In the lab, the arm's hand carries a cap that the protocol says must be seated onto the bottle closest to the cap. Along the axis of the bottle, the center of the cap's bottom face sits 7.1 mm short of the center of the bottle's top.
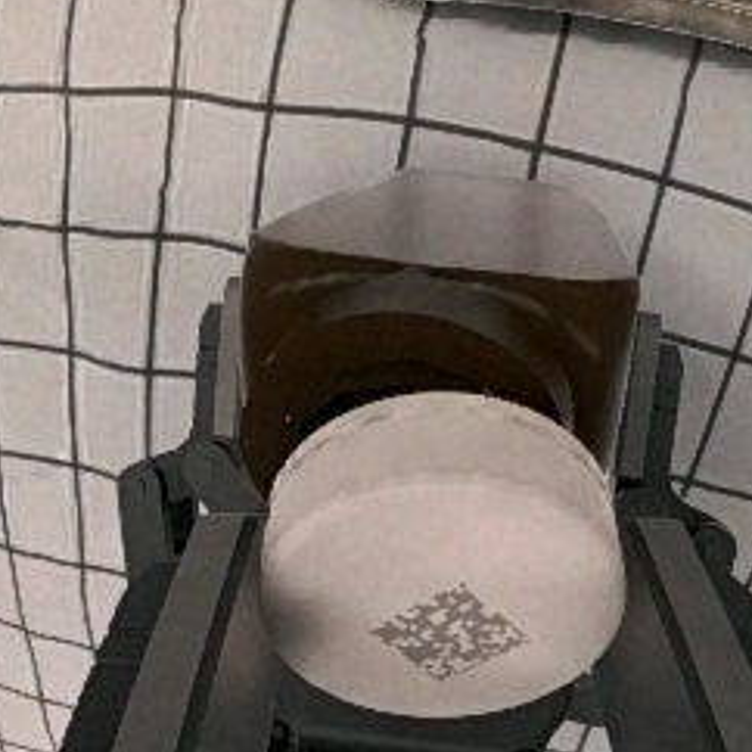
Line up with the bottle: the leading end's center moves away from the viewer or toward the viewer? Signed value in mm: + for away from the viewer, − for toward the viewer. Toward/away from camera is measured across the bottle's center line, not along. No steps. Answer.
1.5

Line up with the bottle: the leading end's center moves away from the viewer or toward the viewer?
Away

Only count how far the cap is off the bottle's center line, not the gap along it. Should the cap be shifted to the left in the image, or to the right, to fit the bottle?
It should be shifted to the left.

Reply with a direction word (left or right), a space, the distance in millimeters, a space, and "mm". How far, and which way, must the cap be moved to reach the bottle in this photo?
left 5.7 mm

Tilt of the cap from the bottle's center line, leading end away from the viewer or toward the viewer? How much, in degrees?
Toward, 12 degrees

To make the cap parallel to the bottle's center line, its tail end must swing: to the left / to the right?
Left

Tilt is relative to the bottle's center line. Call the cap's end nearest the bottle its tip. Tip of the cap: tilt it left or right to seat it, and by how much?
Right by 9°
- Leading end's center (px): (440, 533)
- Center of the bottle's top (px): (398, 502)
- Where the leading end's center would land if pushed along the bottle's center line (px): (446, 502)
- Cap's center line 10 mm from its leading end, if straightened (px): (430, 585)
